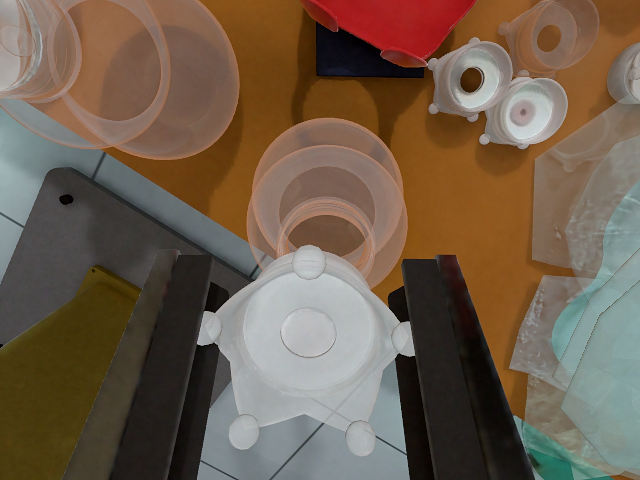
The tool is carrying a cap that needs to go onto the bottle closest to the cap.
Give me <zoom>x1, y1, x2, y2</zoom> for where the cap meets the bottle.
<zoom>160, 120, 460, 420</zoom>
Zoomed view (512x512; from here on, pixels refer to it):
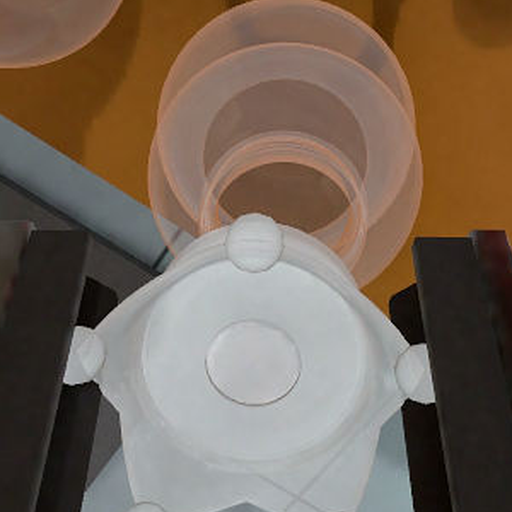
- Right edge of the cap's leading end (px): (364,331)
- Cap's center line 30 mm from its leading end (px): (246,421)
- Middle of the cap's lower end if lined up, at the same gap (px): (280,288)
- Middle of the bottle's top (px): (281,232)
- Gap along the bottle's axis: 26.4 mm
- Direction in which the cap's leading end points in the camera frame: [0.02, -0.22, 0.98]
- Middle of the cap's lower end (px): (257,324)
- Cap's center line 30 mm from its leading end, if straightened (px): (246,443)

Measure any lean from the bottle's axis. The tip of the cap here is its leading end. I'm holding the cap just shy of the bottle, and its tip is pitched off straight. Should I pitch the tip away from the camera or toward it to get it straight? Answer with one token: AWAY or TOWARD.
TOWARD

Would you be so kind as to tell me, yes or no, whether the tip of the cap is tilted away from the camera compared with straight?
Yes
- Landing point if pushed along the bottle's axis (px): (263,262)
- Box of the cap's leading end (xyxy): [152, 221, 364, 419]

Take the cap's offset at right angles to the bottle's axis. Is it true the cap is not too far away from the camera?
No
